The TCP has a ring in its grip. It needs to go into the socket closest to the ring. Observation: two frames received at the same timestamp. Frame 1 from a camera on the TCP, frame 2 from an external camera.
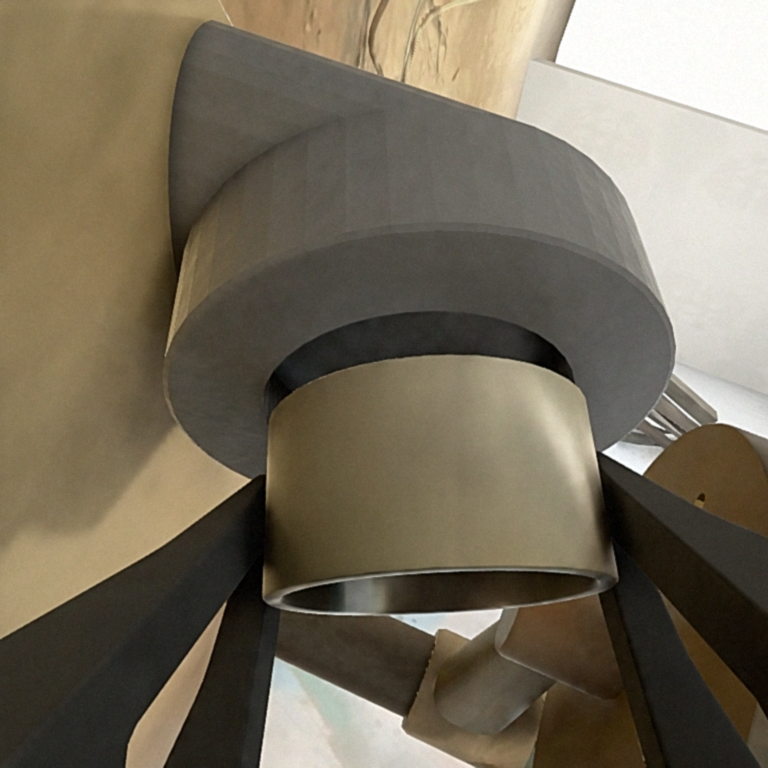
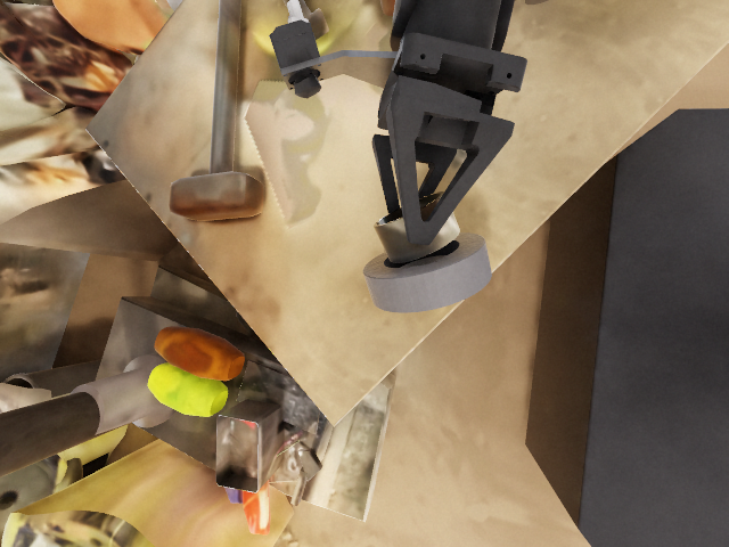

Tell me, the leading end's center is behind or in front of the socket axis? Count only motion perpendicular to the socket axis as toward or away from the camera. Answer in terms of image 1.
in front

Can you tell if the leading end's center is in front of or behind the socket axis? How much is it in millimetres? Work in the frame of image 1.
in front, 3.6 mm

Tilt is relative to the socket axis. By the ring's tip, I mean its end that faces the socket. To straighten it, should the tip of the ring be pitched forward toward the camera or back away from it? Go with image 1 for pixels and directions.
The tip should be pitched back away from the camera.

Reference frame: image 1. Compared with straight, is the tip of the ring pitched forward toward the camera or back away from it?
The tip is pitched forward toward the camera.

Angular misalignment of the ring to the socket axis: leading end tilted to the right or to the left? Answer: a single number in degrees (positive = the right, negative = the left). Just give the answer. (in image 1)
1

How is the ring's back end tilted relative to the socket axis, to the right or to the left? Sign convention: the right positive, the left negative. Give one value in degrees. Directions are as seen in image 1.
-1
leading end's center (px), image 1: (426, 425)
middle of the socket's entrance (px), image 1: (417, 410)
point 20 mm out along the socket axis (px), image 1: (425, 509)
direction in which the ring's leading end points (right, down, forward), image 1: [-0.04, -0.91, 0.42]
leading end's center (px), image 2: (423, 245)
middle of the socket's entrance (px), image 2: (420, 252)
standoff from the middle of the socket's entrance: 5.4 mm
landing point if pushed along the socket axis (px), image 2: (425, 251)
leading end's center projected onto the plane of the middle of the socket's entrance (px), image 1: (423, 399)

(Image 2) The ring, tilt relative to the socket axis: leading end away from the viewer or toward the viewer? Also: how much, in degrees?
away, 1°

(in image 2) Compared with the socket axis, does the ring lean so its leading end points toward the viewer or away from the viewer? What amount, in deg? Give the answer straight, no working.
away, 1°
